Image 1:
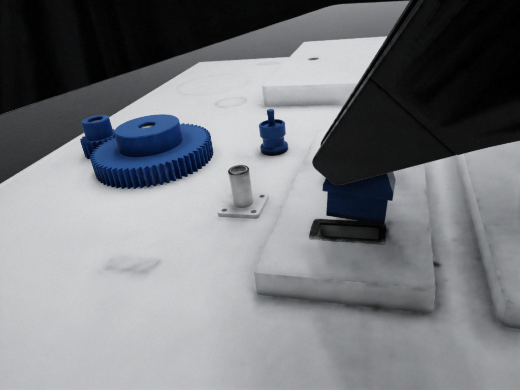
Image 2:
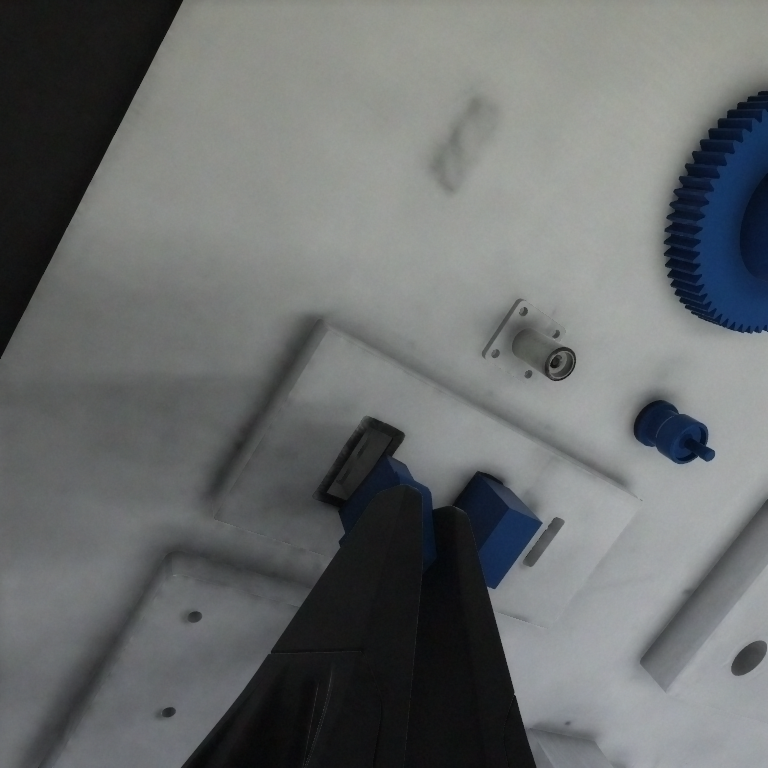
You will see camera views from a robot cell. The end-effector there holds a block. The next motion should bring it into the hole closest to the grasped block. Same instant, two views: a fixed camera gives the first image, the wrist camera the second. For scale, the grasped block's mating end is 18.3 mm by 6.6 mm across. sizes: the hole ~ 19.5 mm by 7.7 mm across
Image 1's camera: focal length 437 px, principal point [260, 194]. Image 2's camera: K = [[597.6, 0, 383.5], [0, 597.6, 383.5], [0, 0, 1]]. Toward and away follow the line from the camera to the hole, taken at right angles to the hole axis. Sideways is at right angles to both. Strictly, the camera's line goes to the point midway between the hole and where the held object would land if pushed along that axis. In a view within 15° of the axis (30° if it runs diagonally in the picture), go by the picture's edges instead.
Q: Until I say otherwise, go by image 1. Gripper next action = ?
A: Swing the block's back end 5° left, pivoting on its leading end. Roll it 3° counterclockwise, as seen from its back end. Move the block 2.7 mm left and 3.2 mm toward the camera. Then push it straight in.
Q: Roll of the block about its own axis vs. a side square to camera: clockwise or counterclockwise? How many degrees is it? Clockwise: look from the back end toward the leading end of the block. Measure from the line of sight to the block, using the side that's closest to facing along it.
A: clockwise, 5°
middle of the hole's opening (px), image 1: [347, 230]
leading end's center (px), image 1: [356, 214]
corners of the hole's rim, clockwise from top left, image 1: [319, 222], [379, 225], [378, 239], [316, 235]
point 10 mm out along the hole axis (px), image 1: [347, 204]
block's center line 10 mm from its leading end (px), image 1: [358, 187]
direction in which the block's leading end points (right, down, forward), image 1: [0.03, 0.86, 0.51]
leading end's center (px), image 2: [371, 488]
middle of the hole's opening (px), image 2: [360, 466]
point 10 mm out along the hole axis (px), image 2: [373, 488]
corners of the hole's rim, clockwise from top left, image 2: [368, 426], [394, 438], [351, 504], [325, 493]
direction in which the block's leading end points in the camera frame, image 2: [-0.27, -0.45, 0.85]
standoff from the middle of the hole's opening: 4.1 mm
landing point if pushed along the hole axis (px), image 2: [366, 479]
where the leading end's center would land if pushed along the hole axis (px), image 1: [356, 225]
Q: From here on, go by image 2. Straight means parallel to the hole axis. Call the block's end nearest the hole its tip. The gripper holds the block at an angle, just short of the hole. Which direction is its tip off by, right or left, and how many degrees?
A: Right, 5 degrees
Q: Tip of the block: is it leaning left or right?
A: Right.
